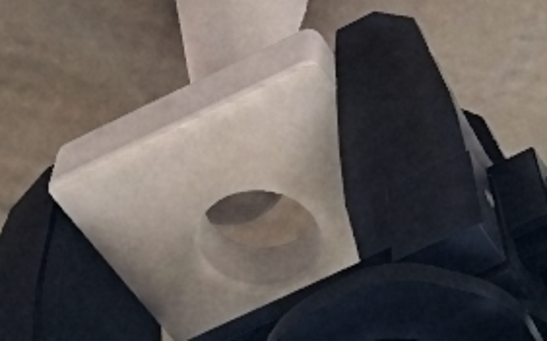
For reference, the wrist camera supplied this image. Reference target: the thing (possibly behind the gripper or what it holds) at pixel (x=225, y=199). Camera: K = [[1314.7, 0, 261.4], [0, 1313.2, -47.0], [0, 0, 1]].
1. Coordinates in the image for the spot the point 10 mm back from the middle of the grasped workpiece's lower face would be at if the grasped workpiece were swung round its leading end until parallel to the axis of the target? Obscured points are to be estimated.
(262, 241)
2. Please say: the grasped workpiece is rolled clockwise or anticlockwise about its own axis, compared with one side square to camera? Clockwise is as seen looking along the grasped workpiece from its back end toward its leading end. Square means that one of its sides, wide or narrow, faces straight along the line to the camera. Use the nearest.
Anticlockwise
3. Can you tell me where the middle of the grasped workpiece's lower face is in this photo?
(264, 196)
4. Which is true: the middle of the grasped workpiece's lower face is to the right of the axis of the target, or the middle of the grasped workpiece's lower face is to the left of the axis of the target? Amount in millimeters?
Right, 5.7 mm
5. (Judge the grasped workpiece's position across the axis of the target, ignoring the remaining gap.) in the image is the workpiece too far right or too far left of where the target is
too far right
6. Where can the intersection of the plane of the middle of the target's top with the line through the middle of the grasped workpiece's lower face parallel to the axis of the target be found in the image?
(264, 192)
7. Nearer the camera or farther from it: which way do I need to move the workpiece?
Farther from it.
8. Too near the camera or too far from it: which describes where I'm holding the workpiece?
Too near the camera.
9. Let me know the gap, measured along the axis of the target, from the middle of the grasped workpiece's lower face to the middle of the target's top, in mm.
0.9 mm
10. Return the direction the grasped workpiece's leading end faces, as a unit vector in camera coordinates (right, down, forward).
[0.04, -0.47, 0.88]
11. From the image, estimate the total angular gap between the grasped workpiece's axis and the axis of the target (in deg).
1 degree
